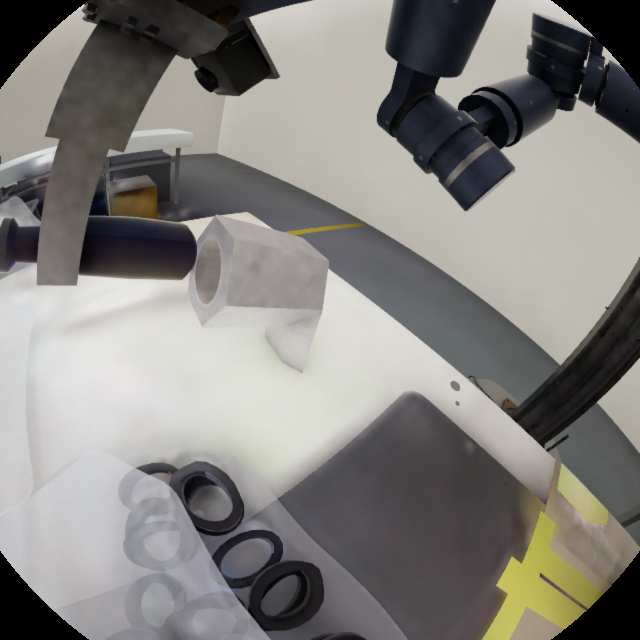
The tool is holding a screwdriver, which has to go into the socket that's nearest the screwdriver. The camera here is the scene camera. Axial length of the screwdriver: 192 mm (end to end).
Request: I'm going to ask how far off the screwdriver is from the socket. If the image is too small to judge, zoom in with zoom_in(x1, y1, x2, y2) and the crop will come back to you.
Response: zoom_in(0, 100, 320, 420)
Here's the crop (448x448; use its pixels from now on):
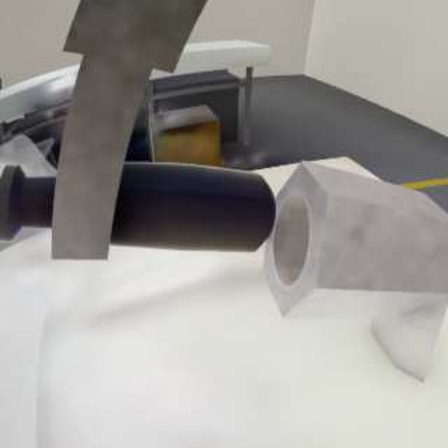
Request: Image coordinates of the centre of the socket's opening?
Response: (289, 239)
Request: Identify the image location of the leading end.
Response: (263, 214)
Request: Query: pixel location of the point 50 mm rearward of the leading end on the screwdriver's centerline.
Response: (123, 205)
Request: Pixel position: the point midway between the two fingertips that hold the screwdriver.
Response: (81, 221)
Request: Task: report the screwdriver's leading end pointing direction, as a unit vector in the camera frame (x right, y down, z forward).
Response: [0.58, -0.06, 0.81]
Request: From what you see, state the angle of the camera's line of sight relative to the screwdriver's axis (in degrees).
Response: 64°
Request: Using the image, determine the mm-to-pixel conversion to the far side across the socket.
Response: 1.1
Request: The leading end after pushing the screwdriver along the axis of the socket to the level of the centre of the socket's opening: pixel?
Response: (290, 218)
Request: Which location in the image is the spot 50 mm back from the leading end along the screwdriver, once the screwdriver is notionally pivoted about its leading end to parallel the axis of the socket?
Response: (123, 198)
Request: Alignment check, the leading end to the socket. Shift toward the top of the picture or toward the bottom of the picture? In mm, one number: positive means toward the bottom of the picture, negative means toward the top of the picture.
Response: 8
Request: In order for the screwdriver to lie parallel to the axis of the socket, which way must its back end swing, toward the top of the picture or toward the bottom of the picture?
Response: up
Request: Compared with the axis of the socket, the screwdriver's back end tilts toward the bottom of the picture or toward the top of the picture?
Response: down
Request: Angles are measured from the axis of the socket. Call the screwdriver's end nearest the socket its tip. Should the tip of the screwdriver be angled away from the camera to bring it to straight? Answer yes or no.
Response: no
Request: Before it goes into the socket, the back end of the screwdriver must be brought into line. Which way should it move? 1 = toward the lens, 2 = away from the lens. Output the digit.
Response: 2
